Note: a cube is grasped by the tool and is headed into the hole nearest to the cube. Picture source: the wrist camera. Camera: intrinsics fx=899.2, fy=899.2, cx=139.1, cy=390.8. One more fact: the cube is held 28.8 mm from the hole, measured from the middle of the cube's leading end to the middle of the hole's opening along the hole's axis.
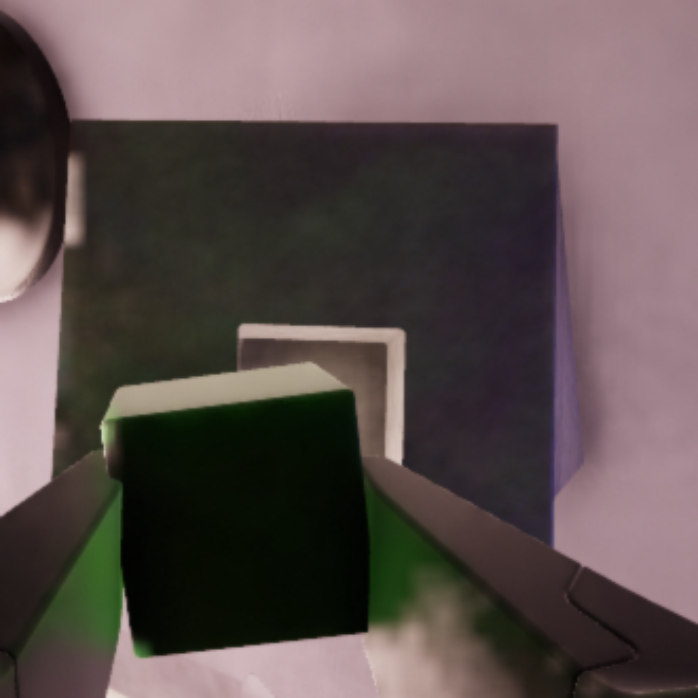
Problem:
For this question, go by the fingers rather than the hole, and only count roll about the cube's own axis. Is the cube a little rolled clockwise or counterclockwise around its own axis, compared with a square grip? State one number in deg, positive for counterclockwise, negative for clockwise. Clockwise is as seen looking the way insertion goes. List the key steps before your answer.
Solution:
Across its leading end, its midline runs from [128, 483] to [325, 458]
Square in the fingers, that would run from [127, 468] to [326, 473]
So it's rolled about 9° counterclockwise
=> 9
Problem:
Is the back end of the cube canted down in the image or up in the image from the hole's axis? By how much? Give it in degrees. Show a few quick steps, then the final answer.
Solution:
Leading end at [226, 471]
20 mm back along its center line: [236, 510]
If it were straight, that would be at [227, 472]
The difference has a component of 39.0 px down in the image
At about 8.75 px/mm, that's 39.0 / 8.75 = 4.5 mm
Its back end leans asin(4.5 / 20) = 13° that way, so its leading end points up in the image
=> 13° down
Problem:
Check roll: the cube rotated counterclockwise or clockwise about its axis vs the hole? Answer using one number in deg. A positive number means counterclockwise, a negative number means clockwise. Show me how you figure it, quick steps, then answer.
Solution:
Across its leading end, its midline runs from [128, 483] to [325, 458]
Matched to the hole, that would run from [127, 467] to [326, 475]
So it's rolled about 10° counterclockwise
=> 10
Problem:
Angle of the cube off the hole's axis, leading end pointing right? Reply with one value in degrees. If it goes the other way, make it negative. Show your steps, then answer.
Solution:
Leading end at [226, 471]
20 mm back along its center line: [236, 510]
If it were straight, that would be at [227, 472]
The difference has a component of 9.6 px right
At about 8.75 px/mm, that's 9.6 / 8.75 = 1.1 mm
Its back end leans asin(1.1 / 20) = 3° that way, so its leading end points left
=> -3
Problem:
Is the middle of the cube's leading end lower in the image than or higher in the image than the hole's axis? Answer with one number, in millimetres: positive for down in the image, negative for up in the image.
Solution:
10.4
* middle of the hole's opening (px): [318, 408]
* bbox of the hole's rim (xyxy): [232, 323, 405, 495]
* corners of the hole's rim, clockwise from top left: [238, 323], [405, 329], [401, 495], [232, 486]
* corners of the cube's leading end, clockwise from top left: [115, 386], [315, 360], [336, 554], [142, 577]
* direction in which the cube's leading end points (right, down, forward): [0.04, -0.14, 0.99]
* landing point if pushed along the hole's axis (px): [226, 470]
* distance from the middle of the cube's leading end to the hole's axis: 18.7 mm
